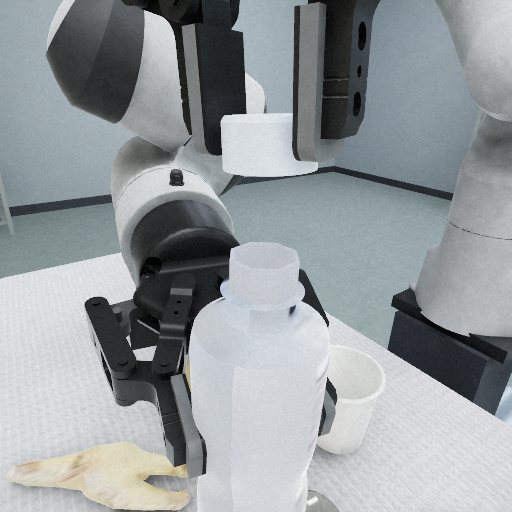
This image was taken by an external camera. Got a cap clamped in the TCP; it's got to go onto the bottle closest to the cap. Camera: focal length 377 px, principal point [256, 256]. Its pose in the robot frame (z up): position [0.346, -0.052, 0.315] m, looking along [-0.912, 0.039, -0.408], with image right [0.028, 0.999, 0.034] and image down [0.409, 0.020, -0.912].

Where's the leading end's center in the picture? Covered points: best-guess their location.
[270, 168]
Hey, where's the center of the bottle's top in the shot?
[264, 254]
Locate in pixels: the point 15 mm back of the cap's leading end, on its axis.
[269, 120]
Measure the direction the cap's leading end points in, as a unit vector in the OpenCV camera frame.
[0.02, 0.93, 0.38]
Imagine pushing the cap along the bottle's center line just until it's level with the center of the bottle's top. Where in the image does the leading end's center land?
[266, 251]
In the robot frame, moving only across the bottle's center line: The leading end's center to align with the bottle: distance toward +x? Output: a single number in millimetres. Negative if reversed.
3.3
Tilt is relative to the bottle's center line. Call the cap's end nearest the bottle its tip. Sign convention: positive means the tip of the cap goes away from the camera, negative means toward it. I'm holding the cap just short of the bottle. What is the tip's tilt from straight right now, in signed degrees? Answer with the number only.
-2
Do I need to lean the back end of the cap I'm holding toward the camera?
Yes.
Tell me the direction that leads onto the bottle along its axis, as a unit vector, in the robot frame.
[0.00, 0.00, -1.00]
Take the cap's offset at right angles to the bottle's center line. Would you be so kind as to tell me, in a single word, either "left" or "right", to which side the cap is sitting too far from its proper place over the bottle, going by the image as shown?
right
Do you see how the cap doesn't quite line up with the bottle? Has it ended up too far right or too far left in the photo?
It's ended up too far right.
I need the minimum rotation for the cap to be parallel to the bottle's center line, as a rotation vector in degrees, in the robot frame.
[-3, 2, 0]
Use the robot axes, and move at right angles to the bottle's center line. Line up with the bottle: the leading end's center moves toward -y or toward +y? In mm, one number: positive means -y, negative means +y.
0.8
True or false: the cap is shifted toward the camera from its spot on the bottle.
False
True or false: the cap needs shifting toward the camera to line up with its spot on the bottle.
True
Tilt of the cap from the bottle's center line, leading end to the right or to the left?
Right
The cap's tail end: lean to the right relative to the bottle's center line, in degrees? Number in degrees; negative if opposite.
-3
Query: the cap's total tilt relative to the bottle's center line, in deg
4 degrees
